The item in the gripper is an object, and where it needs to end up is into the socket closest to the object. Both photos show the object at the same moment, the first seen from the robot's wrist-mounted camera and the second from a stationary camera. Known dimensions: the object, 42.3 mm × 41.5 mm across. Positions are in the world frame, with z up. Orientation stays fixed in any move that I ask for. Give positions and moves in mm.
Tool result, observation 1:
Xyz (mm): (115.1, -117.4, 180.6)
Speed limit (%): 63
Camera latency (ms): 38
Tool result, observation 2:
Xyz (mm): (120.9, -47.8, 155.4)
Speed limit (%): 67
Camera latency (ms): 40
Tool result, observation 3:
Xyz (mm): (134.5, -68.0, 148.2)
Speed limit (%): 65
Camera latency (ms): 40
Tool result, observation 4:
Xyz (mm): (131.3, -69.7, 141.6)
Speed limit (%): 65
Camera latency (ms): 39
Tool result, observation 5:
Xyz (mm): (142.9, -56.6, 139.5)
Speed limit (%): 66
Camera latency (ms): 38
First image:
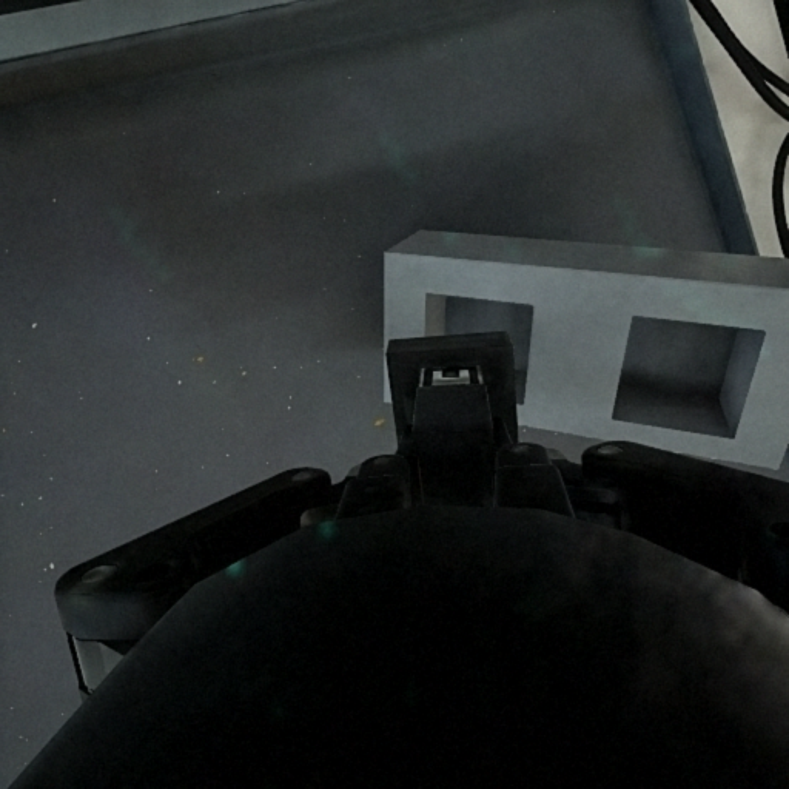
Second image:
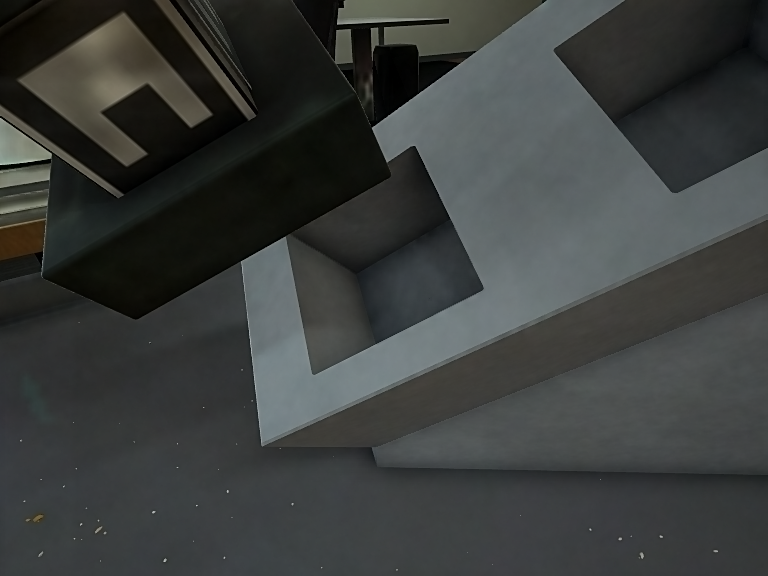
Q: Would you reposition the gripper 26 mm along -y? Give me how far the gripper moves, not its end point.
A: (0.0, -26.0, 0.0)
